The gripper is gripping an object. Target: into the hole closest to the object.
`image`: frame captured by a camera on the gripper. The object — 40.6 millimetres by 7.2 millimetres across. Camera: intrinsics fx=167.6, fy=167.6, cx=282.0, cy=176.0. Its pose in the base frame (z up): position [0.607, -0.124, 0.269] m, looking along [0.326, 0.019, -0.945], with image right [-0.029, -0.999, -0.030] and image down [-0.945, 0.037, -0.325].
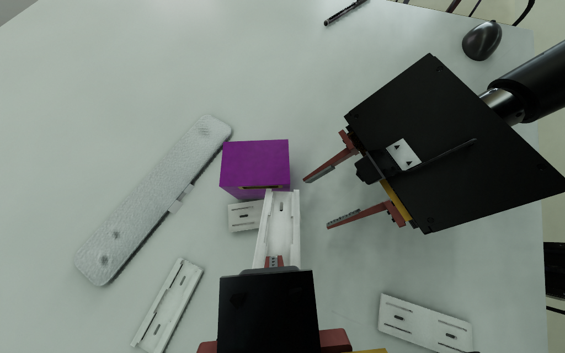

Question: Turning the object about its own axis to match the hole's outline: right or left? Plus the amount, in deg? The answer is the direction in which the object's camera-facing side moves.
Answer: Left, 1°
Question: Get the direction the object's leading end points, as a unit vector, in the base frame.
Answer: [0.88, -0.07, -0.47]
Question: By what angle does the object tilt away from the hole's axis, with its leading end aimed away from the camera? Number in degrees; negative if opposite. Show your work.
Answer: If it were straight, the object would be seen about 76° from end-on
It's seen about 48° from end-on
Its tail end leans 76 - 48 = 28° toward the camera, so its leading end points away from the camera
Final answer: 28
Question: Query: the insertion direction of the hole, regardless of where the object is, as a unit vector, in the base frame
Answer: [1.00, 0.00, 0.00]
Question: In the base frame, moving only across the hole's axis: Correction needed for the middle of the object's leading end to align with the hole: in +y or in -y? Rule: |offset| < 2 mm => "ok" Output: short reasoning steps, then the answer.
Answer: Move right ≈ -27.3 mm, along [0.00, -1.00, -0.09]
Move away from the camera ≈ 0.7 mm, along [0.00, 0.09, -1.00]
y: -27.3 × -1.0 + 0.7 × 0.09 = 27.4 mm
Final answer: +y
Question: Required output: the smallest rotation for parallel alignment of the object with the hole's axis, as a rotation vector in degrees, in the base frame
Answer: [0, -28, 4]
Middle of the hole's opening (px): (260,187)
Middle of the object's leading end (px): (282,190)
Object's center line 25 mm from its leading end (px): (281,207)
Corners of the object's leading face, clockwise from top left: (266,188), (299,189), (299,193), (266,191)
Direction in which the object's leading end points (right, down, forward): [0.06, -0.68, 0.73]
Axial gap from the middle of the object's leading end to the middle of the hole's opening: 4.7 mm
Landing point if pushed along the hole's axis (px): (282,187)
